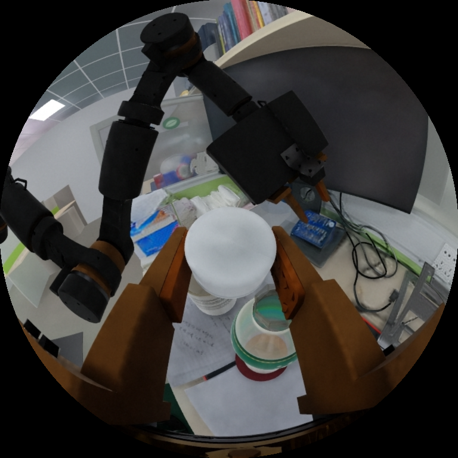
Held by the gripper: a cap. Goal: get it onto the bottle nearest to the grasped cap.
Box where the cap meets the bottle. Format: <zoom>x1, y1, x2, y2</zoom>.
<zoom>150, 150, 330, 330</zoom>
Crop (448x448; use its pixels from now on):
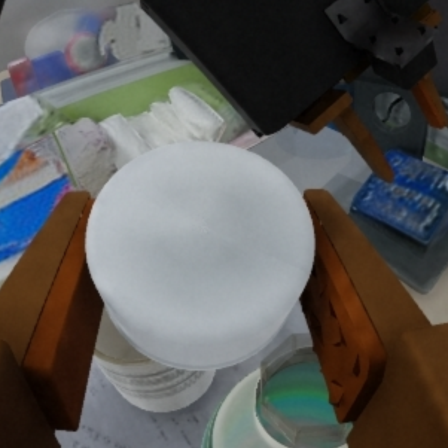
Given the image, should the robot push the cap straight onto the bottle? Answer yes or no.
No. Swing the cap's top 10° left and 20° away from the camera, pivoting on its leading end. Shift the cap 20.2 mm right and 4.5 mm toward the camera. Then push it straight on.
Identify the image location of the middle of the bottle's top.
[317, 378]
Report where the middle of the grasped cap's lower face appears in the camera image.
[198, 275]
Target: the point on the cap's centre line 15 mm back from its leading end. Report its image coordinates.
[200, 229]
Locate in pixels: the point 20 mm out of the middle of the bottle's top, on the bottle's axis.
[327, 322]
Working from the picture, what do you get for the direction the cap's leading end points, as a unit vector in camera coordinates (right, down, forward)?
[-0.01, 0.56, 0.83]
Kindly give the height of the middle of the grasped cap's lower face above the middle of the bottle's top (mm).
28.7 mm
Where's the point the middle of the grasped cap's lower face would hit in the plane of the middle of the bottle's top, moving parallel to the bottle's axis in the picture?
[219, 365]
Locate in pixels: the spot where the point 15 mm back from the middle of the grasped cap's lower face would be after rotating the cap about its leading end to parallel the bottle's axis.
[182, 199]
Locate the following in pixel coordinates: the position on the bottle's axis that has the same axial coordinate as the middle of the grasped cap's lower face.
[332, 288]
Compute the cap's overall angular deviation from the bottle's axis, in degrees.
23°
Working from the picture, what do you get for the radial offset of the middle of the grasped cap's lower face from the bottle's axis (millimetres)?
20.7 mm
